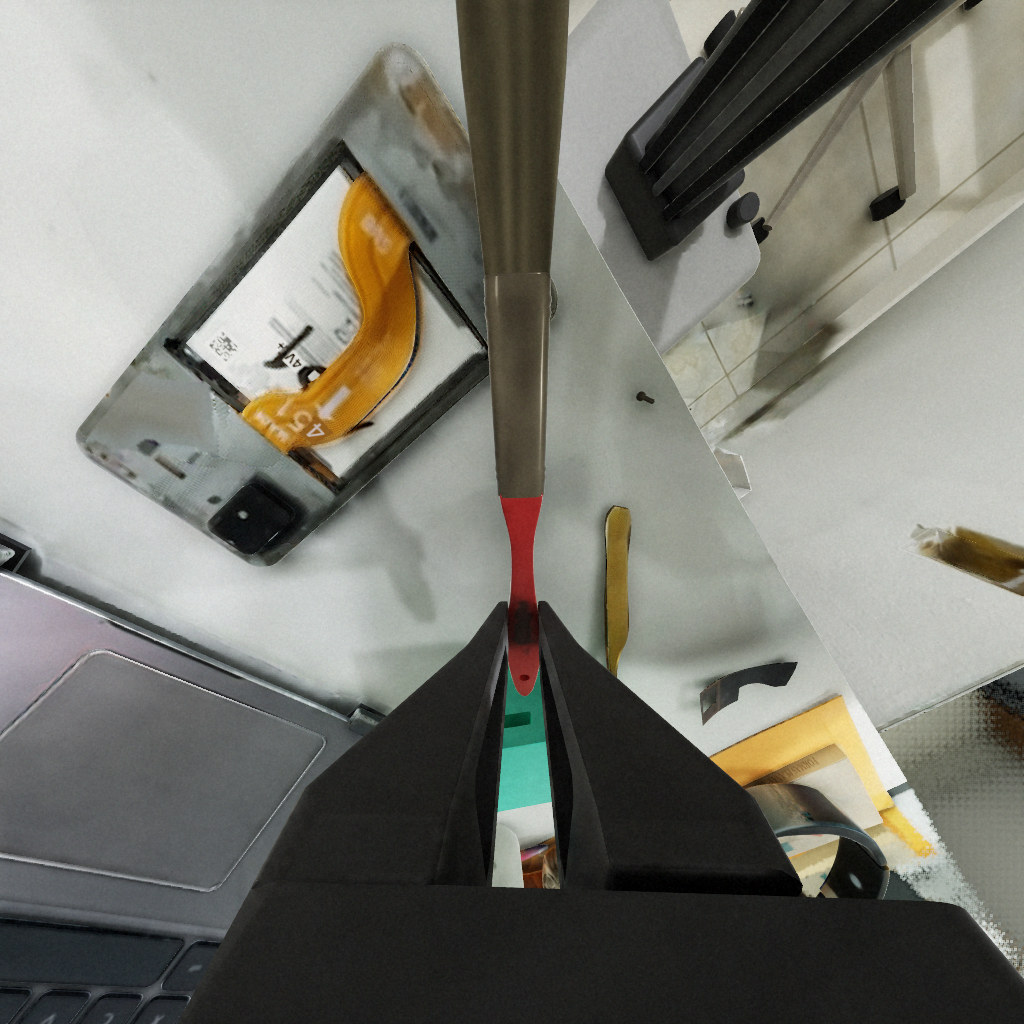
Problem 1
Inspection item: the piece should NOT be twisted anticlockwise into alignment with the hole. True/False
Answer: False

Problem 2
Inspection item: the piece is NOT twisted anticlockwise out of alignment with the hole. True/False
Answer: True

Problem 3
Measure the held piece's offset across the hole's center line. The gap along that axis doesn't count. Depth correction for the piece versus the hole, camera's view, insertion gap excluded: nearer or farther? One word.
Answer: nearer

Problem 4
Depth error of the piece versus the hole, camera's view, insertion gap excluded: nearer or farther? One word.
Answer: farther

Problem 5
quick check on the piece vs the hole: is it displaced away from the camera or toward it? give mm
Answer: away from the camera, 1.7 mm

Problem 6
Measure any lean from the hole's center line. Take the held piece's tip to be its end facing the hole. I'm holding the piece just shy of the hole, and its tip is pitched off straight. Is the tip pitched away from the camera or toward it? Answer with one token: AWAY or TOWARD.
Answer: AWAY

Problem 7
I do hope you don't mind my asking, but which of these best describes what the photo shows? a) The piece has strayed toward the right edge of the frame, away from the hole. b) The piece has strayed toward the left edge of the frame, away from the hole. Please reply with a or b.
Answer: a

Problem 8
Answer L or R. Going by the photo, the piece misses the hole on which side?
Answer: R

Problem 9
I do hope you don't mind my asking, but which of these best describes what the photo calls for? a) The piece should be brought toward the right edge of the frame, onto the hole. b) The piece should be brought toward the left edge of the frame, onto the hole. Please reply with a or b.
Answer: b
